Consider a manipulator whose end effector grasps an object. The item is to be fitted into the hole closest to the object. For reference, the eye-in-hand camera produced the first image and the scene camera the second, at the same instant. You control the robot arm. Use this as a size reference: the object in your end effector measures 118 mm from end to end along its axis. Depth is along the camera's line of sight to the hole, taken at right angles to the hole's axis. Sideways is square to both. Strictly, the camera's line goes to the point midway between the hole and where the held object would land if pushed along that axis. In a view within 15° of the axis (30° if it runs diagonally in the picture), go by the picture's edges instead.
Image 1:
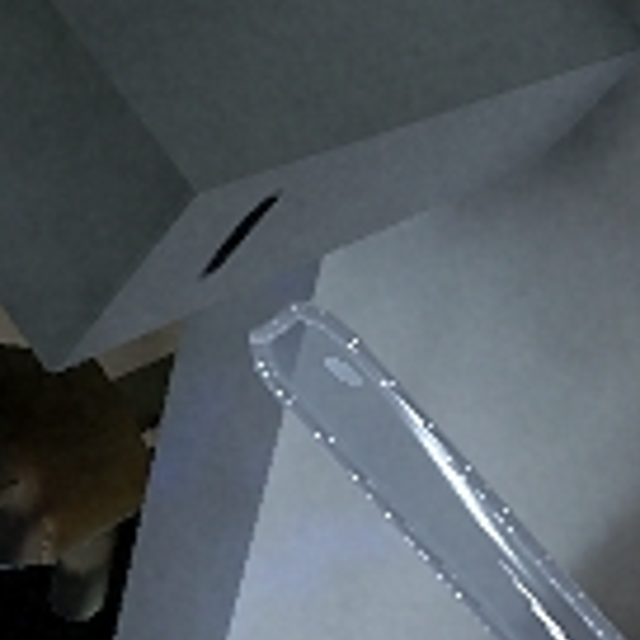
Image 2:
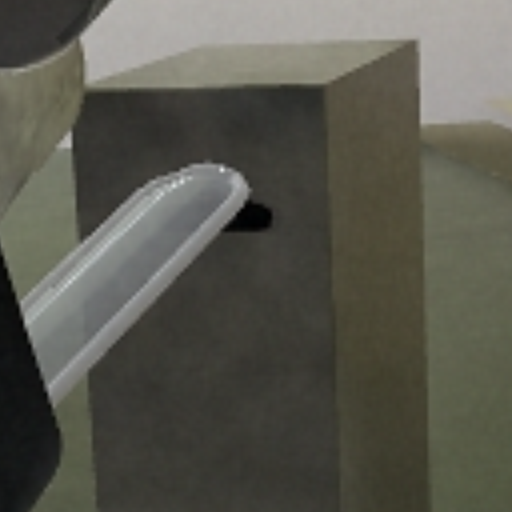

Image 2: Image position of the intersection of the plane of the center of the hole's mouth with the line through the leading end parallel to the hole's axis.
(239, 156)
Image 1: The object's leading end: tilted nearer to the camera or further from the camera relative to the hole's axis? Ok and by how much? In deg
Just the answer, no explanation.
Nearer, 19.1°
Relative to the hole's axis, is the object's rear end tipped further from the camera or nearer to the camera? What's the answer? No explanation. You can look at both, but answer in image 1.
Further
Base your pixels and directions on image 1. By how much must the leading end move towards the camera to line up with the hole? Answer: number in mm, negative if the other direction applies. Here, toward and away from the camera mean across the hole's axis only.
-5.9
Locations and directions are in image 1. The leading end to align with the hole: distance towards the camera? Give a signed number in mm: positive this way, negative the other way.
-5.9
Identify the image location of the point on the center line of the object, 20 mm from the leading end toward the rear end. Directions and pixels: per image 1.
(430, 498)
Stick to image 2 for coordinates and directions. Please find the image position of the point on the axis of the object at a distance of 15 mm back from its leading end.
(135, 249)
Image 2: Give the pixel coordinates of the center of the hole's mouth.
(214, 215)
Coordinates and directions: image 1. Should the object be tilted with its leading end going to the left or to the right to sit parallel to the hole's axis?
Right
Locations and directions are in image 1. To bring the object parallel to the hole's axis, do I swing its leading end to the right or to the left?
Right
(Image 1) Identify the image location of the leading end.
(269, 318)
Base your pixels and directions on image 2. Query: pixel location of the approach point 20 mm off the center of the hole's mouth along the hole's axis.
(145, 257)
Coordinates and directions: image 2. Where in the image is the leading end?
(212, 171)
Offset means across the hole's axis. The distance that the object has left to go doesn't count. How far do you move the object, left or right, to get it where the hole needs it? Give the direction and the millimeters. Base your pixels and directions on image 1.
1.9 mm right
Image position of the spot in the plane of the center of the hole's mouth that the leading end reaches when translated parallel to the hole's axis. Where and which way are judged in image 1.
(206, 235)
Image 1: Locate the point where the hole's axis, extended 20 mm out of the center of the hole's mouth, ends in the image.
(377, 422)
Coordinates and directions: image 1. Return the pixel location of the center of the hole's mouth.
(237, 237)
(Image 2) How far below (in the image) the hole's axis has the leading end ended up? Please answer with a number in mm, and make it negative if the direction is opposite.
-3.6
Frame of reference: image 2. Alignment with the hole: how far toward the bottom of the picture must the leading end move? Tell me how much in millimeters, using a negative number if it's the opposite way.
3.6
